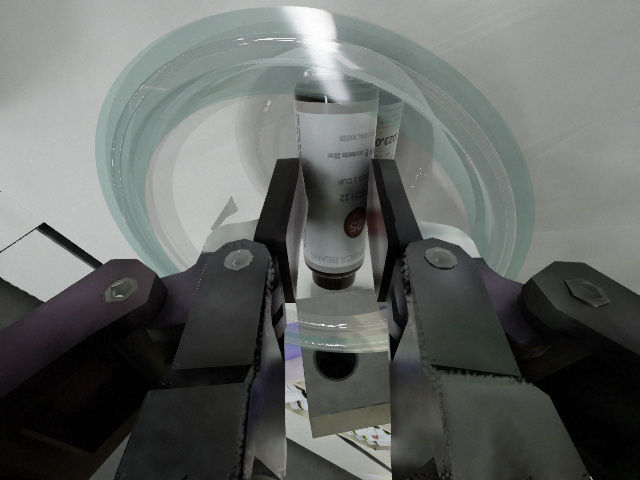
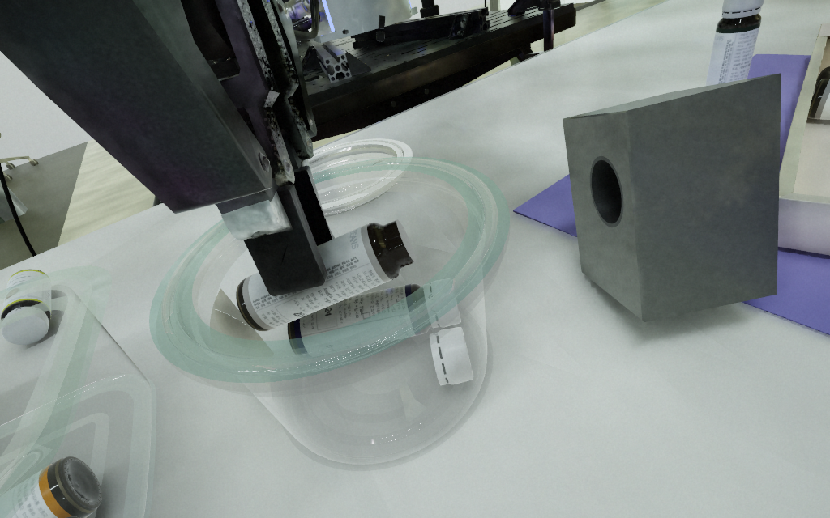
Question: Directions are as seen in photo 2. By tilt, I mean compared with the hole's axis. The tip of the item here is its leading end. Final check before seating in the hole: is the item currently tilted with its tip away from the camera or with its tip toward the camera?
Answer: It is tilted with its tip 4° toward the camera.
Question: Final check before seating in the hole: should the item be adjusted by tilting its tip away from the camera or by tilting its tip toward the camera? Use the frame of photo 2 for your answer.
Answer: It should be adjusted by tilting its tip 4° away from the camera.
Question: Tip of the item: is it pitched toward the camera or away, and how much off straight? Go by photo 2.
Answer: Toward, 4°
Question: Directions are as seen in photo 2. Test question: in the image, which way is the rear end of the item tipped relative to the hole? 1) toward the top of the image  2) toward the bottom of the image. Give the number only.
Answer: 2
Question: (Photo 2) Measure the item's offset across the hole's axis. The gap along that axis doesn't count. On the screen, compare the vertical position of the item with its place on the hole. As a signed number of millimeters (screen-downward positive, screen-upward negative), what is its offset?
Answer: +0.8 mm
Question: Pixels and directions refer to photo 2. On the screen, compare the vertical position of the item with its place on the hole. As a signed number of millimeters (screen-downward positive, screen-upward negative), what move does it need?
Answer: -0.8 mm
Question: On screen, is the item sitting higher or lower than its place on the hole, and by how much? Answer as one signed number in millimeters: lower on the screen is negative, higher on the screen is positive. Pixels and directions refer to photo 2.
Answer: -0.8 mm
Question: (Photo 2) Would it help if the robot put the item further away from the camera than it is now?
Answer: Yes
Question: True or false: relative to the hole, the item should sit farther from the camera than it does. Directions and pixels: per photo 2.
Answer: True
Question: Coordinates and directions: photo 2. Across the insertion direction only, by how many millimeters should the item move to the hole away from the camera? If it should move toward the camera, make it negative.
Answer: +2.0 mm
